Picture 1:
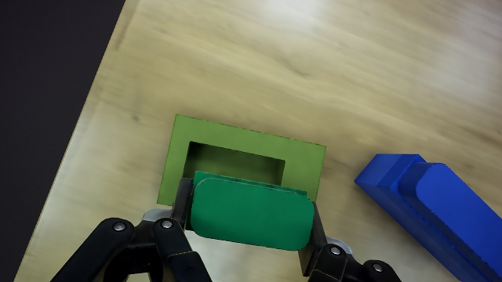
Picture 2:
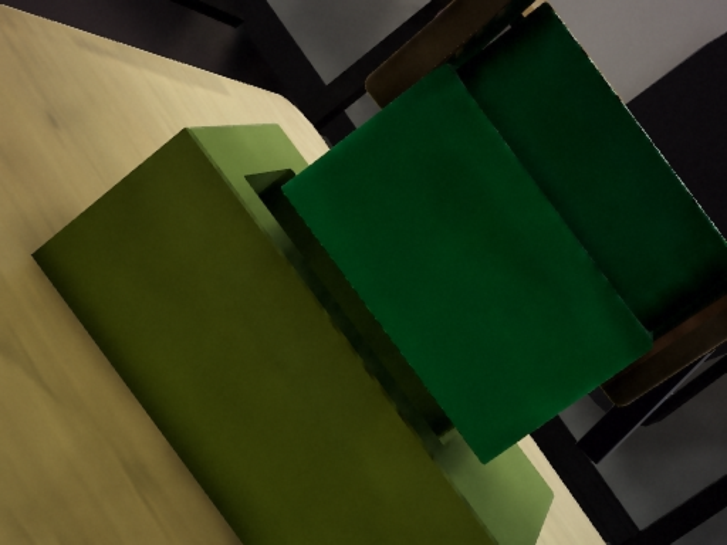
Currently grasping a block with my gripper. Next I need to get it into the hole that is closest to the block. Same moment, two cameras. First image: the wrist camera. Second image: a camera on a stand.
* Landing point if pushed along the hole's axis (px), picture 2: [365, 338]
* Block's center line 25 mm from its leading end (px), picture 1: [244, 207]

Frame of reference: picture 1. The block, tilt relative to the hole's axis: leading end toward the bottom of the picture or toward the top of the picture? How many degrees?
2 degrees down

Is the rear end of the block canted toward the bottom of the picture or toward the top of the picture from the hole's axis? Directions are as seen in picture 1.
Up
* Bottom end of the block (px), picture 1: [239, 202]
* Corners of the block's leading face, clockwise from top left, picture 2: [279, 187], [316, 181], [500, 431], [483, 466]
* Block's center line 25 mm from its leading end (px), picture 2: [499, 239]
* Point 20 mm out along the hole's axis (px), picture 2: [440, 242]
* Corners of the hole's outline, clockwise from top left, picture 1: [189, 140], [285, 160], [276, 209], [178, 191]
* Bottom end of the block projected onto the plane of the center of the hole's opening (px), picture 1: [238, 201]

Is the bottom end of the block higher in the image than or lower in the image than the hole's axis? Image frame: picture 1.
Lower
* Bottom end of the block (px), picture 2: [395, 315]
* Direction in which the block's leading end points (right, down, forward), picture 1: [-0.15, 0.07, 0.99]
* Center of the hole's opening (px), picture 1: [233, 175]
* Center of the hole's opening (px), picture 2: [364, 300]
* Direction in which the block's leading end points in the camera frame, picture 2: [-0.78, 0.58, 0.21]

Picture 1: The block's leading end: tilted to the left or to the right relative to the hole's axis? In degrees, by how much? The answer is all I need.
1 degree left

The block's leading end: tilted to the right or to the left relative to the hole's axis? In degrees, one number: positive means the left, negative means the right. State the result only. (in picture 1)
+1
